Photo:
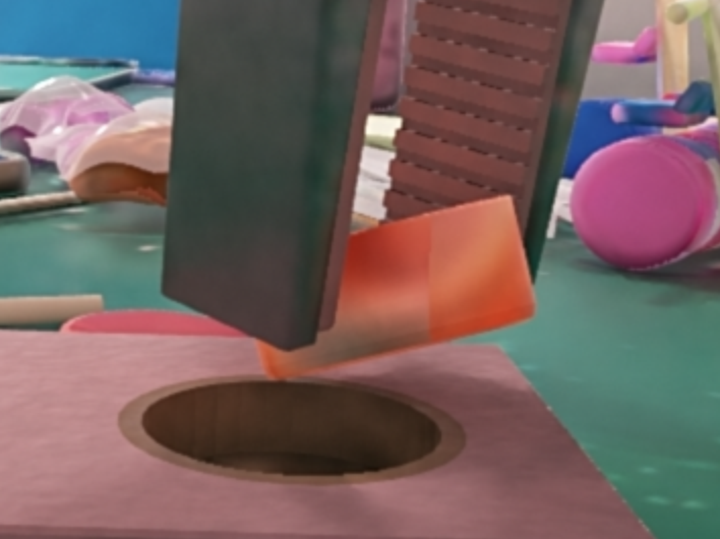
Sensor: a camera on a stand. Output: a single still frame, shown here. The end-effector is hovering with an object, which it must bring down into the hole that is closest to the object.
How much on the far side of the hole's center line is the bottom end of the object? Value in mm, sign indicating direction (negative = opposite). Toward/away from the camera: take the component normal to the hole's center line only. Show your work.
Leading end at [400, 350], hole at [289, 423]
Gap along the axis ≈ 7.1 mm
Pushed straight in, it lands at [397, 409]
Its miss has a component of 21.2 px further from the camera
Scale that way ≈ 2.61 px/mm
Offset = 21.2 / 2.61 = 8.1 mm
Final answer: 8.1
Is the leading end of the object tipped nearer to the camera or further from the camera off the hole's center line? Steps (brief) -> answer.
If it were straight, the object would be seen about 75° from end-on
It's seen about 89° from end-on
Its back end leans 89 - 75 = 14° further from the camera, so its leading end points nearer to the camera
Final answer: nearer
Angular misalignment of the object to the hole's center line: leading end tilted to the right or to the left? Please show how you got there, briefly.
Leading end at [400, 350]
10 mm back along its center line: [379, 267]
If it were straight, that would be at [405, 266]
The difference has a component of 25.3 px to the left
At about 8.72 px/mm, that's 25.3 / 8.72 = 2.9 mm
Its back end leans asin(2.9 / 10) = 17° that way, so its leading end points to the right
Final answer: right
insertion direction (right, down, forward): [-0.02, 0.98, 0.19]
